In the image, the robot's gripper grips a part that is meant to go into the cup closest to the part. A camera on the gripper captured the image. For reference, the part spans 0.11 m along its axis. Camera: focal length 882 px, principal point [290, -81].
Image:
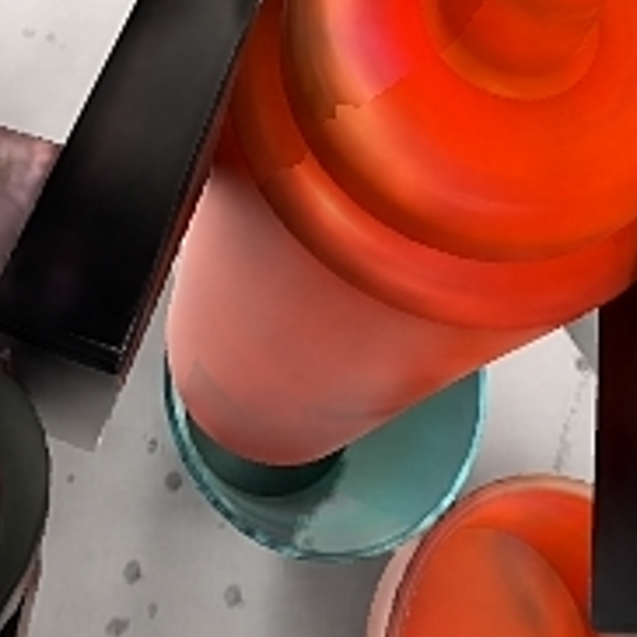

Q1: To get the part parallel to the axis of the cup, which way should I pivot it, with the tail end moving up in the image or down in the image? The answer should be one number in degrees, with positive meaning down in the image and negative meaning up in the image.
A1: 0

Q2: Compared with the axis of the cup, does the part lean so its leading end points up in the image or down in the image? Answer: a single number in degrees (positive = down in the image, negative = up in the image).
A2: 0

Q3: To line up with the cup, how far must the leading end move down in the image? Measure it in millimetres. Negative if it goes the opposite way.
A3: 4.3

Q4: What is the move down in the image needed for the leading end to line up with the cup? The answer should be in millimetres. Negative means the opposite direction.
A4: 4.3
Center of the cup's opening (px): [329, 364]
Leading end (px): [282, 330]
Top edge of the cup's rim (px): [325, 205]
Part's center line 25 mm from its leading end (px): [314, 301]
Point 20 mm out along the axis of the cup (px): [358, 347]

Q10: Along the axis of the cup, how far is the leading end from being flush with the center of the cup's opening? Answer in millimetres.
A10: Hard to tell when looking along the axis: probably 0 to 7 mm. A side view would help.
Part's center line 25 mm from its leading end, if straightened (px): [312, 301]
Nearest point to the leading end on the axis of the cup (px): [332, 363]
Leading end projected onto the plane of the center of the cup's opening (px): [280, 332]
